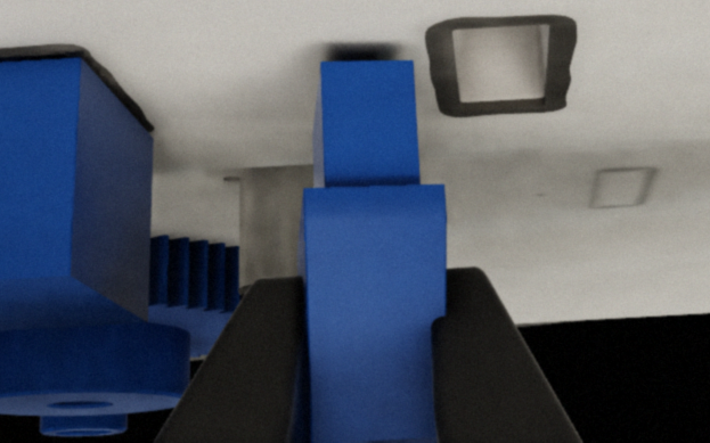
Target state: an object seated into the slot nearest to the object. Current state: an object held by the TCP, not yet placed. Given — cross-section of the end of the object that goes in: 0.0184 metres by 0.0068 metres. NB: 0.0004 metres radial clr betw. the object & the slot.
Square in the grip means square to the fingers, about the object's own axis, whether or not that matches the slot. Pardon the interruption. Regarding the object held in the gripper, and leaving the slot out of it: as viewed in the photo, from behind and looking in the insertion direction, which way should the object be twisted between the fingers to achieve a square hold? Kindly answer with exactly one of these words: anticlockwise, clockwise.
anticlockwise

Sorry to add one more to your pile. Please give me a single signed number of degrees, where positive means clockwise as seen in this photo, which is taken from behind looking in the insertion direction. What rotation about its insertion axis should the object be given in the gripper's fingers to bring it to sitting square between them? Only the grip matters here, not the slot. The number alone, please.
-9

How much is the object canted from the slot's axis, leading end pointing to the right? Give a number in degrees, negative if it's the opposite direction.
-1

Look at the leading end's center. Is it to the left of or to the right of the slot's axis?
left

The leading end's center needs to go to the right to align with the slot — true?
yes

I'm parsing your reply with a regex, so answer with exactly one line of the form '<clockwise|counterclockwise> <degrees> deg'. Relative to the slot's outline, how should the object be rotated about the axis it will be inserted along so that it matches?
counterclockwise 10 deg

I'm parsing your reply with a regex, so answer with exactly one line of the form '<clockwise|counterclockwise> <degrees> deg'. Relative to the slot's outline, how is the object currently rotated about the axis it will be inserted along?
clockwise 10 deg

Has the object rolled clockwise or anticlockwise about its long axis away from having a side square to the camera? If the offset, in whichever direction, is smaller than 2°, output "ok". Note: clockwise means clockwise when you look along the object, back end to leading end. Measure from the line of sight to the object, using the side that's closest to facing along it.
clockwise

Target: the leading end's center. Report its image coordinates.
x=359, y=100

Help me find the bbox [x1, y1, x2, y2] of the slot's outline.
[450, 23, 552, 111]

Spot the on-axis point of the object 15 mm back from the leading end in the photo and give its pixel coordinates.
x=367, y=288

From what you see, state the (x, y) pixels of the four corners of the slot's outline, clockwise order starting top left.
x=450, y=29, x=552, y=23, x=545, y=106, x=459, y=111

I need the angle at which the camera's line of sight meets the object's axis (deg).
72

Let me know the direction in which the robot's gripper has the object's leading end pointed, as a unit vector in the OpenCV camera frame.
[-0.07, -0.94, 0.32]

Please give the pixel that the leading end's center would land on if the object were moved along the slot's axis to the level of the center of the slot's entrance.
x=358, y=76

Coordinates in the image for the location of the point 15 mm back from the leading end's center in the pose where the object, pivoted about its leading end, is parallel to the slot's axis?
x=363, y=288
